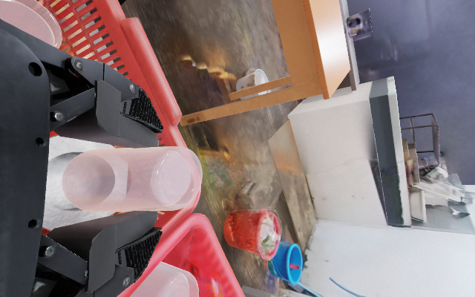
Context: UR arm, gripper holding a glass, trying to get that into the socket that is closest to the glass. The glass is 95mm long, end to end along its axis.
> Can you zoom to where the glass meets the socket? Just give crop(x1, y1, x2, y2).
crop(0, 40, 240, 280)
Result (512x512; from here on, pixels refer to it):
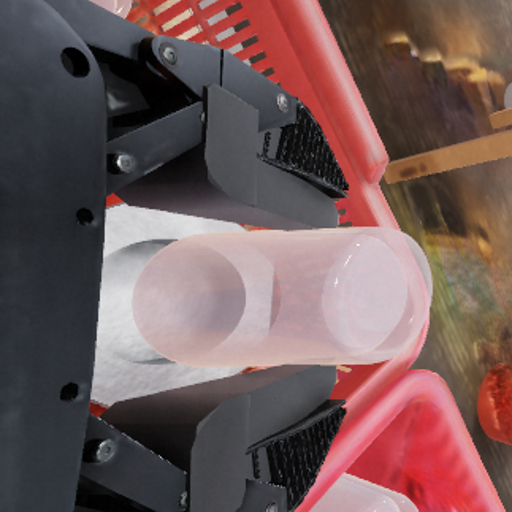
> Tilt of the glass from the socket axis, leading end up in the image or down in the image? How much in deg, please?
Up, 1 degree
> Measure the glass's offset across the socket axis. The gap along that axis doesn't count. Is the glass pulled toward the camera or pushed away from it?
pushed
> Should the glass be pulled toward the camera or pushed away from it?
pulled
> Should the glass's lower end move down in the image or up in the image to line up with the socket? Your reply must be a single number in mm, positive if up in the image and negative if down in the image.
-0.3
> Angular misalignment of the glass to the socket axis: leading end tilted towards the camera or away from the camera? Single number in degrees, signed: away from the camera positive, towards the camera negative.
-10
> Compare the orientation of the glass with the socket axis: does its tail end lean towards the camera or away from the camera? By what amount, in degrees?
Away, 10 degrees
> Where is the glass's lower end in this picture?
(217, 298)
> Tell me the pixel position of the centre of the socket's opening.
(171, 300)
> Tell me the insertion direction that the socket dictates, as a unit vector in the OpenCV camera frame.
[-0.81, 0.10, 0.58]
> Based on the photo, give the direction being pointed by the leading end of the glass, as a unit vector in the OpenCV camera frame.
[-0.90, 0.07, 0.43]
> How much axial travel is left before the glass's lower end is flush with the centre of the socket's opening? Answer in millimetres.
39.2 mm
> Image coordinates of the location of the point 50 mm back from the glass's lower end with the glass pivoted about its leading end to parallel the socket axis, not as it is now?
(280, 296)
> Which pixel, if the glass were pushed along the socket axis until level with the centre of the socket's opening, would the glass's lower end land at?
(179, 299)
